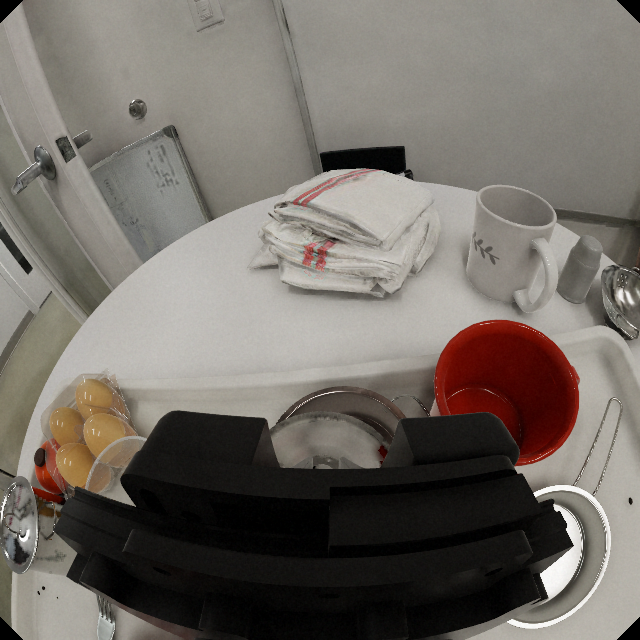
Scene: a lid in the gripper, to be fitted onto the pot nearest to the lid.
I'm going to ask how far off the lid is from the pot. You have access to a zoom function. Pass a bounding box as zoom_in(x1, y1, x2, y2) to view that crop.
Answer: zoom_in(160, 280, 520, 640)
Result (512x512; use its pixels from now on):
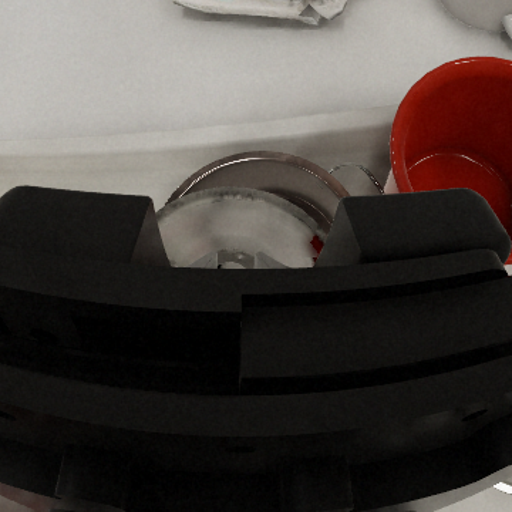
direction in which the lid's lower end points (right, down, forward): [0.01, 0.68, 0.73]
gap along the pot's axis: 15 mm
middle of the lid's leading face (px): (230, 288)
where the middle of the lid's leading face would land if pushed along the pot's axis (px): (236, 293)
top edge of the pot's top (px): (251, 150)
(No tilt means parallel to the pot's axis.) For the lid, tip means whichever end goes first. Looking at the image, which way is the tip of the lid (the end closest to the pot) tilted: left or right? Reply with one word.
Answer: left
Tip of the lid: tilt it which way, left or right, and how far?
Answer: 10° to the right
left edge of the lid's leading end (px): (116, 282)
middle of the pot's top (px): (254, 248)
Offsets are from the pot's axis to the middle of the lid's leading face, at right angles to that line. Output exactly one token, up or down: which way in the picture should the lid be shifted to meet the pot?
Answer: up
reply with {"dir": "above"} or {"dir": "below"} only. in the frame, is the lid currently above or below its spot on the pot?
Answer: {"dir": "below"}
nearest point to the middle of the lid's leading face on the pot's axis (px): (249, 239)
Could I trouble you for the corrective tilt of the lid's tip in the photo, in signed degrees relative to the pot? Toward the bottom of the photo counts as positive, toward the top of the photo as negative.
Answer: -3°
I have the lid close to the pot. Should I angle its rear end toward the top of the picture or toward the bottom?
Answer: Bottom
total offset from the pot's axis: 22 mm
